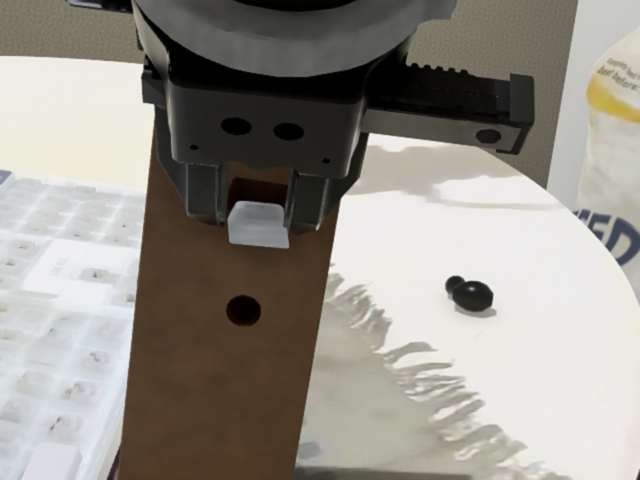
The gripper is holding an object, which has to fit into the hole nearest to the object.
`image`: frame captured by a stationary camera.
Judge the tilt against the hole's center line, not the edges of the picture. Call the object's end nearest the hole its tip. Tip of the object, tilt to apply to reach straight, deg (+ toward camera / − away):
-3°
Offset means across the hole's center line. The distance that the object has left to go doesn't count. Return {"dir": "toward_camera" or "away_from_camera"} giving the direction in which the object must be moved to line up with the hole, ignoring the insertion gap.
{"dir": "toward_camera"}
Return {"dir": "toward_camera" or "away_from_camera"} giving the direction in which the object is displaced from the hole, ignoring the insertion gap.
{"dir": "away_from_camera"}
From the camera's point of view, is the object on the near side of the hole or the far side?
The far side.
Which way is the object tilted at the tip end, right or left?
Left
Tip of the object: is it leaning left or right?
Left.
